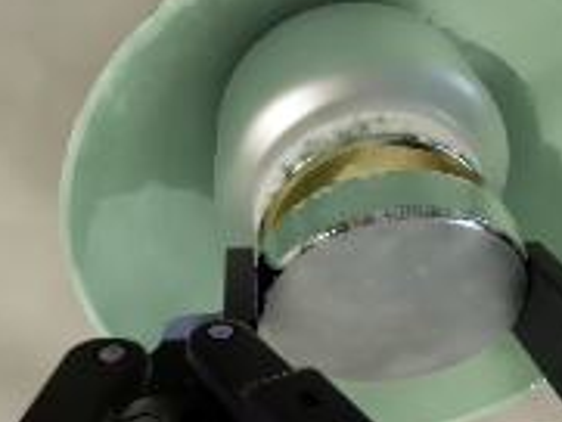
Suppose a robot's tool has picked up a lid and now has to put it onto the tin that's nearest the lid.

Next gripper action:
Tilt the lid's rear end 4° right and 10° closer to the camera, pivoting on its leading end. Move the lid 4.9 mm closer to the camera. Then guide it straight on.
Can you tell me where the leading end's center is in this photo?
x=385, y=267
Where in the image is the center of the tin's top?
x=377, y=238
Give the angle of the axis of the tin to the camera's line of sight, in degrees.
38°
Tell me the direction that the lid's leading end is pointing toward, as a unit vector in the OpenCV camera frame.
[-0.05, -0.72, 0.70]
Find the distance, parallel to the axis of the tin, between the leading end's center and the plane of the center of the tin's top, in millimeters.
5.5 mm
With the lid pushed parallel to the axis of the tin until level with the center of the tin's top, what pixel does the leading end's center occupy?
x=381, y=253
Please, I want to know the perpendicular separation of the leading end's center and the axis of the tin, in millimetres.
4.9 mm
